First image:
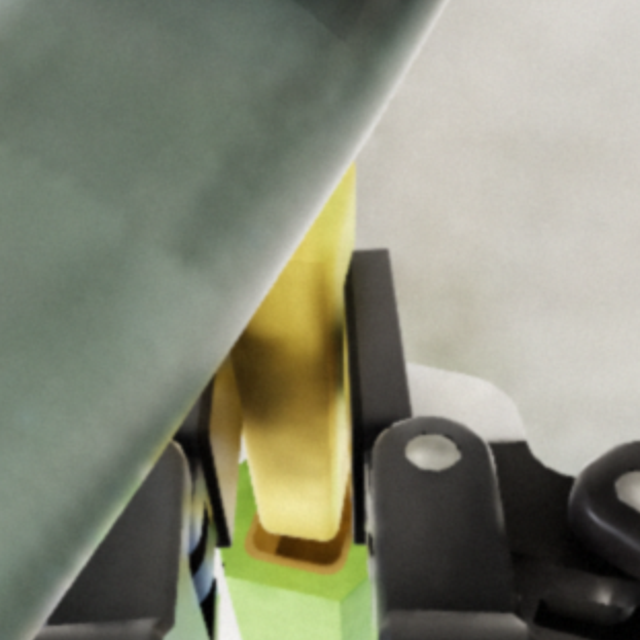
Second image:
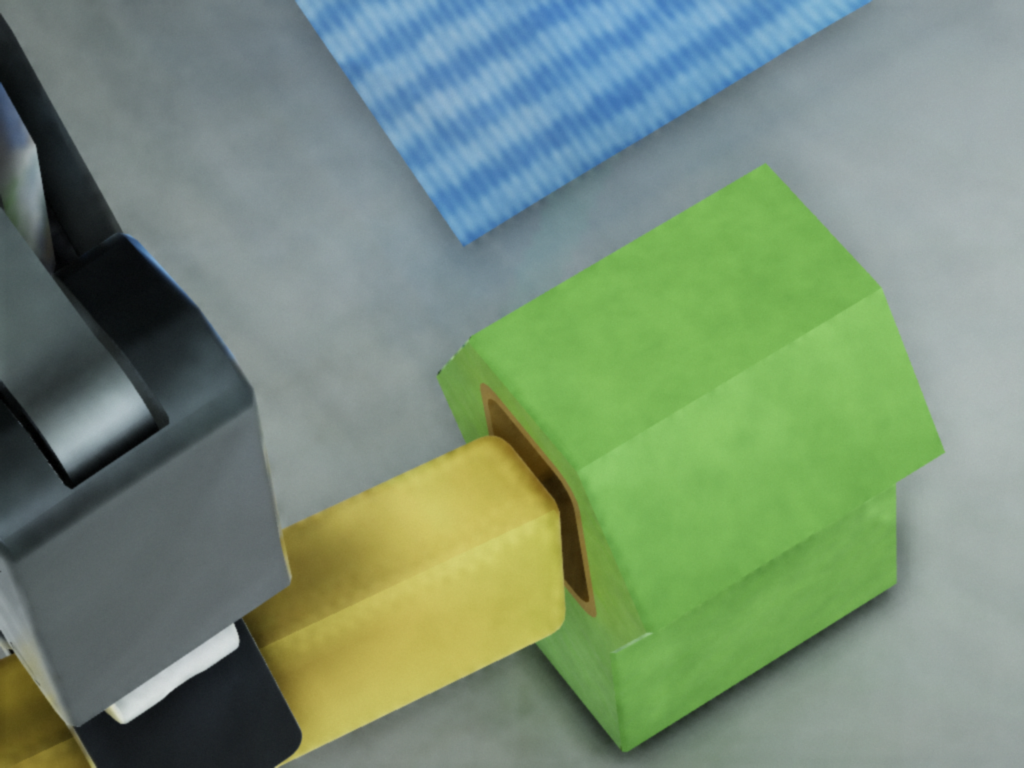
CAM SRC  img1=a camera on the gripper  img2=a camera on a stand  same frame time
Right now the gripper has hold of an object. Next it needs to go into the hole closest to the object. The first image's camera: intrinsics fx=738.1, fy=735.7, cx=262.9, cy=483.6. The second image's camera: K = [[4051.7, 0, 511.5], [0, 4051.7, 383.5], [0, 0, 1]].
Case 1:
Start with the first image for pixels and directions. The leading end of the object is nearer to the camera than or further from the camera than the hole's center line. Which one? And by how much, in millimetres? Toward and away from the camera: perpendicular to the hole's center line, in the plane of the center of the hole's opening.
Further, 3 mm

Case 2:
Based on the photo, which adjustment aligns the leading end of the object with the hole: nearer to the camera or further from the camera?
Nearer

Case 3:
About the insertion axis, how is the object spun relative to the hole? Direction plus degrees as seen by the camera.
CCW 5°

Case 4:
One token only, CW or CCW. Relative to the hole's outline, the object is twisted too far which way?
CCW

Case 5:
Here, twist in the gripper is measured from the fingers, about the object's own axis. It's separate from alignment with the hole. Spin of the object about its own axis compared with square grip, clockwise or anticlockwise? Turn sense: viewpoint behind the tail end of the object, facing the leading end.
Clockwise

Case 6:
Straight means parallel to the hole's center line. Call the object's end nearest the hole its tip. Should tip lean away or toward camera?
toward
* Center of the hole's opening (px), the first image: (308, 508)
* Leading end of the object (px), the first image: (306, 493)
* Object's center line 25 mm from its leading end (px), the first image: (301, 423)
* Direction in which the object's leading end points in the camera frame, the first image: [0.09, 0.51, 0.86]
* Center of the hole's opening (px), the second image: (538, 501)
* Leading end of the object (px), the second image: (537, 526)
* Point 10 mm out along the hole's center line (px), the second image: (467, 544)
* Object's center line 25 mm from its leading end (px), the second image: (351, 614)
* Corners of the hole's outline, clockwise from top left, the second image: (485, 388), (571, 492), (591, 612), (508, 510)
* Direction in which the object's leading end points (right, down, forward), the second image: [0.86, -0.40, 0.32]
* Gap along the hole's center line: 1 mm
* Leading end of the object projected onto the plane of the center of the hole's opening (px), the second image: (546, 521)
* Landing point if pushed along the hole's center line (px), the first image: (307, 496)

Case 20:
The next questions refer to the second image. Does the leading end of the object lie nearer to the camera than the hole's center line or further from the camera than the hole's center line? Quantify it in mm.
Further, 2 mm

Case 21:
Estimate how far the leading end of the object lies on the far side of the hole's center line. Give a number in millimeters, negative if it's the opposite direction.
2
